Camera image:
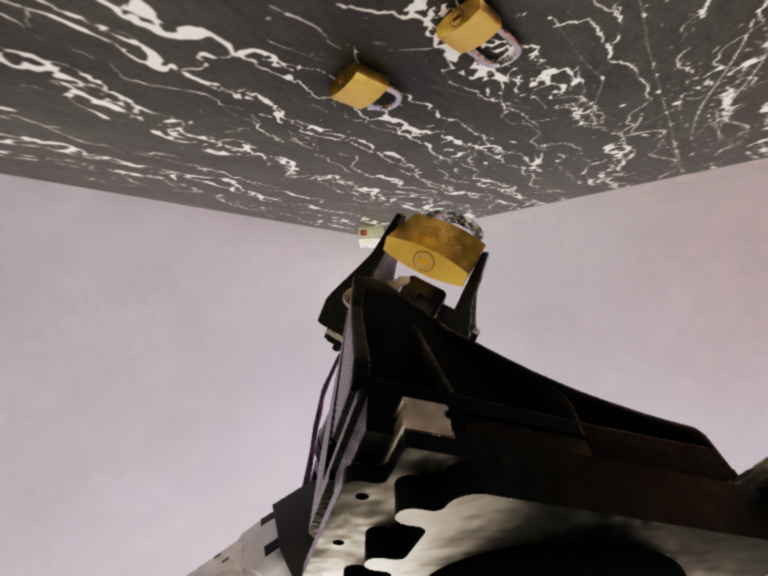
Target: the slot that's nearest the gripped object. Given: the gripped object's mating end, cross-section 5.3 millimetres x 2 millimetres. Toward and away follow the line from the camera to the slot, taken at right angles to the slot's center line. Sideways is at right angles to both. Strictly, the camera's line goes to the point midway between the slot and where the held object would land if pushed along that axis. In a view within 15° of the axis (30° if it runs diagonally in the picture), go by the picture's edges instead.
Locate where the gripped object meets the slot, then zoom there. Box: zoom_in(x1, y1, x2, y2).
zoom_in(360, 230, 460, 330)
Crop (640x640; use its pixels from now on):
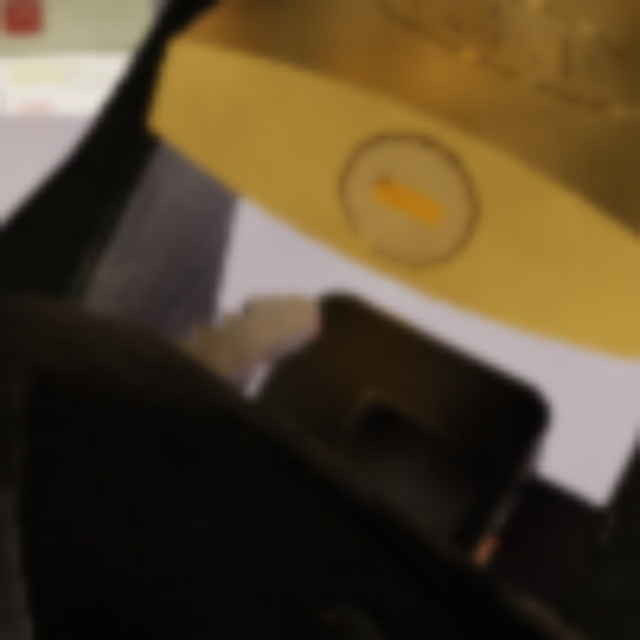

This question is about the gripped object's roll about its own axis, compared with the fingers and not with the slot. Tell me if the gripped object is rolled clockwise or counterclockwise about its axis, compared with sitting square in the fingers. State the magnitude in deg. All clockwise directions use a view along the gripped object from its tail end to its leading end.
Can't tell exactly from this view: somewhere between 11 degrees clockwise and 17 degrees counterclockwise. I'd look again from closer, or from another side.

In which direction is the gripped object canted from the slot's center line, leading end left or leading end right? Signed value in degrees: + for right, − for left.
11

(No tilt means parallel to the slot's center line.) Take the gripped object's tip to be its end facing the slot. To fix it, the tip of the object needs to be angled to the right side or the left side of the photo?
It needs to be angled to the left side.

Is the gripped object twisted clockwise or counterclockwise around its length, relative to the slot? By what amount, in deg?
Can't tell exactly from this view: probably between 5 degrees clockwise and 23 degrees counterclockwise. A closer look or another angle would help.

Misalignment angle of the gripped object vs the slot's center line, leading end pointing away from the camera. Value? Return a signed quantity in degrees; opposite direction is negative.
2

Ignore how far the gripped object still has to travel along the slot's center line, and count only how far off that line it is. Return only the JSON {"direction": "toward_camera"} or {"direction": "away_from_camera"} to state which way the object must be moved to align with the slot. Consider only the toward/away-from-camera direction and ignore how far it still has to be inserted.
{"direction": "away_from_camera"}

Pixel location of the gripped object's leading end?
x=309, y=308

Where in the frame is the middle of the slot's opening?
x=407, y=201

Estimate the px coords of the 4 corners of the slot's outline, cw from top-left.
x=377, y=173, x=445, y=205, x=437, y=228, x=369, y=197

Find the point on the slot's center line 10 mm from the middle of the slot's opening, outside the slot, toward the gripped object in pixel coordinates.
x=360, y=252

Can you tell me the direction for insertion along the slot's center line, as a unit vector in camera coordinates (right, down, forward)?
[0.45, -0.46, 0.77]

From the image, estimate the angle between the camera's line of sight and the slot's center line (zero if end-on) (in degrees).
33

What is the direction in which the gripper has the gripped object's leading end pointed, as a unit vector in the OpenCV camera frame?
[0.56, -0.31, 0.77]

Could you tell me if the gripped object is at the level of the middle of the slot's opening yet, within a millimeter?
No

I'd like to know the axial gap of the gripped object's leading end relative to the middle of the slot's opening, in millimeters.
22

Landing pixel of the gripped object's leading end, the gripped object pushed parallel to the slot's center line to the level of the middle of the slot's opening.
x=418, y=188
